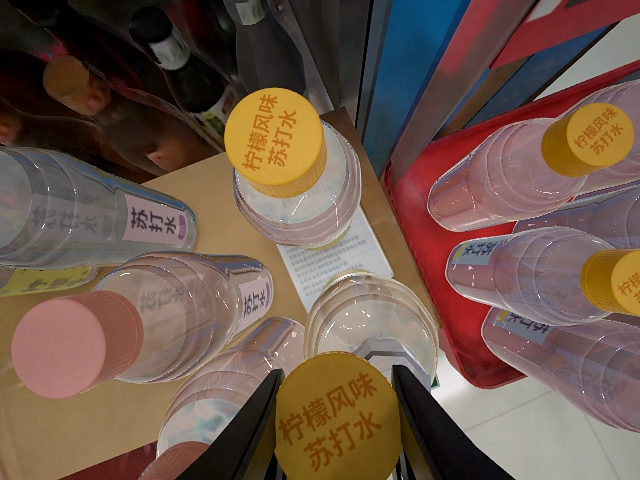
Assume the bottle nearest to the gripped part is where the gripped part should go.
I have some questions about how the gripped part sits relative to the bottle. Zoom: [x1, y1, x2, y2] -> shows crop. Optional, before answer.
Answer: [200, 170, 510, 480]
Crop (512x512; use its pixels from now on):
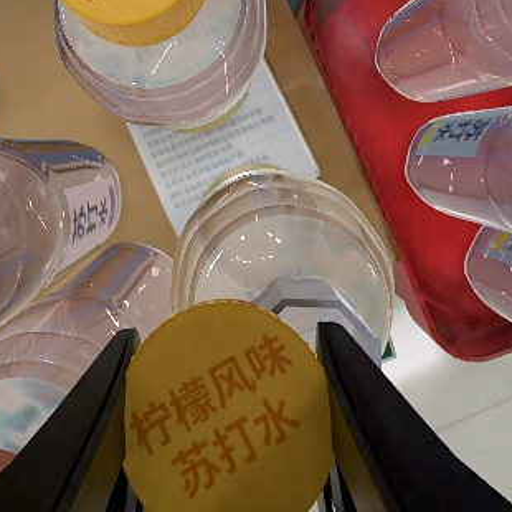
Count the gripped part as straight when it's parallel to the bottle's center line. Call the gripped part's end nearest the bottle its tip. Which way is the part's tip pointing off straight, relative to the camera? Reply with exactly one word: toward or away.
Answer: away
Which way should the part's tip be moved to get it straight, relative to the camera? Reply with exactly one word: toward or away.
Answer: toward
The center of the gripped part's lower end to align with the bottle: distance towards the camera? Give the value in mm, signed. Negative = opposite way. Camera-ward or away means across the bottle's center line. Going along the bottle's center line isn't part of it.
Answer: 0.3
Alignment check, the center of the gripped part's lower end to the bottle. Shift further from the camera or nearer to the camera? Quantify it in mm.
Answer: nearer, 0.3 mm
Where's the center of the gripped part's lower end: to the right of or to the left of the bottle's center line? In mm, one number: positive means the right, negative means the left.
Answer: -14.9
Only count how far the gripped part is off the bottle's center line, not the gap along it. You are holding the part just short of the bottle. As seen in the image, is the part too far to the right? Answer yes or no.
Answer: No
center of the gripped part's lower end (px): (226,398)
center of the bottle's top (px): (311,369)
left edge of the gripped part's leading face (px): (132,412)
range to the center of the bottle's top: 10.9 cm
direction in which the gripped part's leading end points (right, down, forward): [0.06, 0.33, 0.94]
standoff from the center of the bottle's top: 5.3 mm
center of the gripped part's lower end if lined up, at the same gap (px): (315,382)
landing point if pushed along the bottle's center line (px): (226,384)
